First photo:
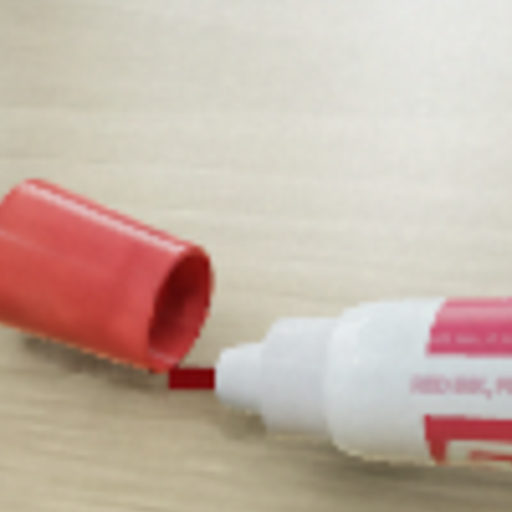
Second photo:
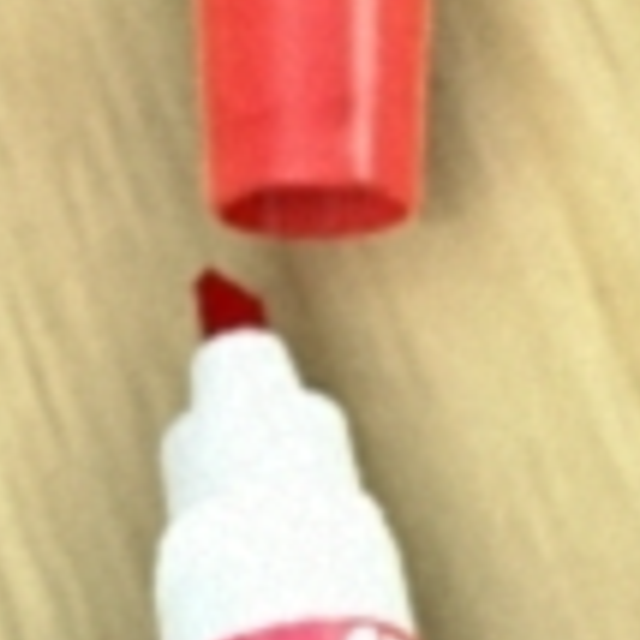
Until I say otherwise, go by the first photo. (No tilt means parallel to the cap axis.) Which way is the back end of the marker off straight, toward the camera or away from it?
Toward the camera, by 2.1°.
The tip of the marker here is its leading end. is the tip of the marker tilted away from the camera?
yes
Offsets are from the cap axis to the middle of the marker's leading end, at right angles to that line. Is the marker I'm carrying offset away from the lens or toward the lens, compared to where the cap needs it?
It's offset toward the lens.
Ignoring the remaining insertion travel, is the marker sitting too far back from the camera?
No.
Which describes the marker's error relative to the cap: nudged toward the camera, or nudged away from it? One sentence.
It's nudged toward the camera.
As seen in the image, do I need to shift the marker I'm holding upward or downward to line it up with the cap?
upward
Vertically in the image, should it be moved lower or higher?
Higher
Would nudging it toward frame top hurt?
No
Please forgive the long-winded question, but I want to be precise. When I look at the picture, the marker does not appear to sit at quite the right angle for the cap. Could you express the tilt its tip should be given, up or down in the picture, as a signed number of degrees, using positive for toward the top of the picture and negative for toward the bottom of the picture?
+17.8°
